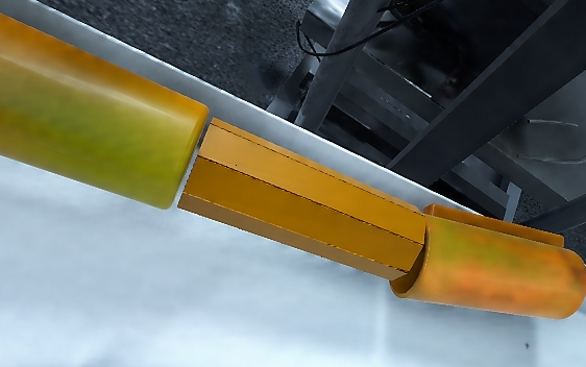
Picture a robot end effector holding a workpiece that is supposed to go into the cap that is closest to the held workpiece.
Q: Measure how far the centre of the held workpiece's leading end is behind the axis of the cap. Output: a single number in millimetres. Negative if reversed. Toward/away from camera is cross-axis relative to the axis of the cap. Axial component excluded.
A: -3.8

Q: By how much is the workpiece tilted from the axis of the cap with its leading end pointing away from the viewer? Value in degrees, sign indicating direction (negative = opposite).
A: 3

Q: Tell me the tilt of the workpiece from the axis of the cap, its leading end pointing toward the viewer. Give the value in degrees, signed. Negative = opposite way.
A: -3

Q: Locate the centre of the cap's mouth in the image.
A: [406, 254]

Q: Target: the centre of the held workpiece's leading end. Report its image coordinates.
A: [403, 243]

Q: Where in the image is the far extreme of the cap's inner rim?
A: [391, 251]

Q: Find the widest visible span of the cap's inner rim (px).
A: 79 px

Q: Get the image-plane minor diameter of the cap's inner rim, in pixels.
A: 33 px

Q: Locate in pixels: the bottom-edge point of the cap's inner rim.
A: [397, 293]

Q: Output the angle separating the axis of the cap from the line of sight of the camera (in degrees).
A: 65°

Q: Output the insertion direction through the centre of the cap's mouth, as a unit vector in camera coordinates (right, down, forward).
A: [0.90, 0.20, 0.39]

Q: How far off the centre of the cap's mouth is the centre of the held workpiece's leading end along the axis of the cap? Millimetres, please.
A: 2.7 mm

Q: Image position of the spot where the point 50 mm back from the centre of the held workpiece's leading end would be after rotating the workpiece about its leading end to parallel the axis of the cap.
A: [65, 170]

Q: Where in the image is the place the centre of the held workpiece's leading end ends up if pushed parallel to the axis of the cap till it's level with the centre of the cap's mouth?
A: [417, 246]

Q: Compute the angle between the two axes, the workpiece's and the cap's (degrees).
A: 9°
